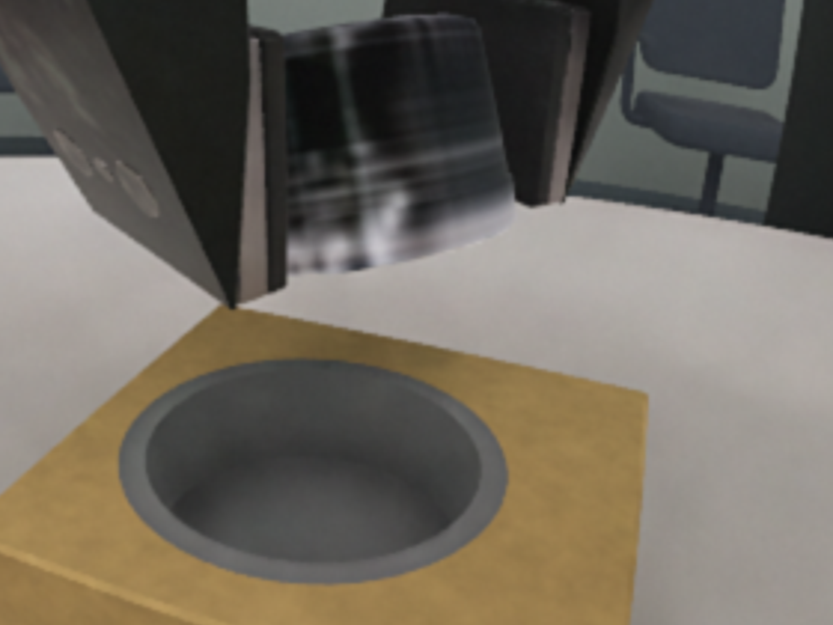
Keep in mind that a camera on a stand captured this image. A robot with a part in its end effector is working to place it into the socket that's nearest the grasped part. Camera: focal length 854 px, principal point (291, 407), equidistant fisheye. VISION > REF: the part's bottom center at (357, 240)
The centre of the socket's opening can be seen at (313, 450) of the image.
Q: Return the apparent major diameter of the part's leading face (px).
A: 318
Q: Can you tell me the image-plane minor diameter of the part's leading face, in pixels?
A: 53
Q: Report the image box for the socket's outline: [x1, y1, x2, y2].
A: [145, 369, 480, 562]
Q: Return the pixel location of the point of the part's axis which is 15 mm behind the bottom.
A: (331, 91)
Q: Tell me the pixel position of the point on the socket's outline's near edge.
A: (303, 562)
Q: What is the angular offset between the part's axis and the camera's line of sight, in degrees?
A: 81
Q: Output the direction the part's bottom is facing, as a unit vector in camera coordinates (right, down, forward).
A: [0.18, 0.93, 0.33]
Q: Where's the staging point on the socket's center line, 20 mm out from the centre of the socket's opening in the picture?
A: (321, 258)
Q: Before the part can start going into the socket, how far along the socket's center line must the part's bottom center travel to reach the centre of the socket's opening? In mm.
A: 17.8 mm
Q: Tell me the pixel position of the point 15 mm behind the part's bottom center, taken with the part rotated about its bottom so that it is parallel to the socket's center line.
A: (365, 92)
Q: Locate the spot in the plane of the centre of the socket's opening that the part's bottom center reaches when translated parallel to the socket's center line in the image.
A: (348, 394)
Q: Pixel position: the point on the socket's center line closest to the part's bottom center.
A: (320, 281)
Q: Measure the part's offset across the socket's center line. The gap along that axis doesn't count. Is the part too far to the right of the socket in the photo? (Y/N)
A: Y
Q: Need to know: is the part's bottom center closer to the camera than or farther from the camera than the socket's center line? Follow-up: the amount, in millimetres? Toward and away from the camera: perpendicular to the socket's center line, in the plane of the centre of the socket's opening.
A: 11.3 mm farther
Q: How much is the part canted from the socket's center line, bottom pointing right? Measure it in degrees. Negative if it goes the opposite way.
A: 12
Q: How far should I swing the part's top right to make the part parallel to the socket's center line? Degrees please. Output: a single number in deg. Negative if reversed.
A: 12
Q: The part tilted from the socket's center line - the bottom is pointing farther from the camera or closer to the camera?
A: closer
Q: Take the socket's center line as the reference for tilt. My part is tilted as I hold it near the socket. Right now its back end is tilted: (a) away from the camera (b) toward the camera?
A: a
